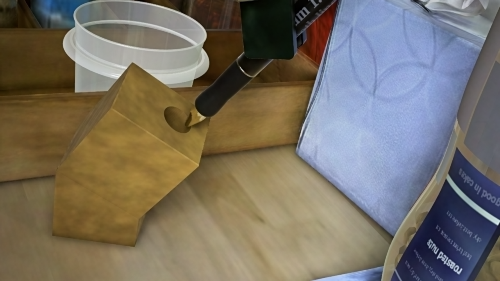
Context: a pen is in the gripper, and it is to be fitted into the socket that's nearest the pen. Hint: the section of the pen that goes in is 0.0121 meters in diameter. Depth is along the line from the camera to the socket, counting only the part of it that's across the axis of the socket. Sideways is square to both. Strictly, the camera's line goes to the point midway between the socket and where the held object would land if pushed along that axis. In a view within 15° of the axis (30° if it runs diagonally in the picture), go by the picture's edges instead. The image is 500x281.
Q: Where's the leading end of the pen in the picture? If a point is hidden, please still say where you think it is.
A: (186, 124)
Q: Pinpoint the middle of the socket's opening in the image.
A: (177, 119)
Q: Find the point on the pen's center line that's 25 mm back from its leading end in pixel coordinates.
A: (217, 94)
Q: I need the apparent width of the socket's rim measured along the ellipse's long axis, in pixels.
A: 33
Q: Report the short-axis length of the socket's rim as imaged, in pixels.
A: 20
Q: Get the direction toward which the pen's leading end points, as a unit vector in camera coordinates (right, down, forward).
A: [-0.64, 0.54, 0.55]
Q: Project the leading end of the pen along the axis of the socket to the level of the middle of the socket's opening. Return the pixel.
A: (185, 125)
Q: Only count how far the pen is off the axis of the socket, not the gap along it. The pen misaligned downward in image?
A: Yes
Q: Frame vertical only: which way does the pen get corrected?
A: Toward the top
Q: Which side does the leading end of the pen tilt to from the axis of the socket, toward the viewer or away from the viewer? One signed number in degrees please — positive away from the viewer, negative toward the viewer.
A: 0
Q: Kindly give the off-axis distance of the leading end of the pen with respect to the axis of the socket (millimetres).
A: 4.9
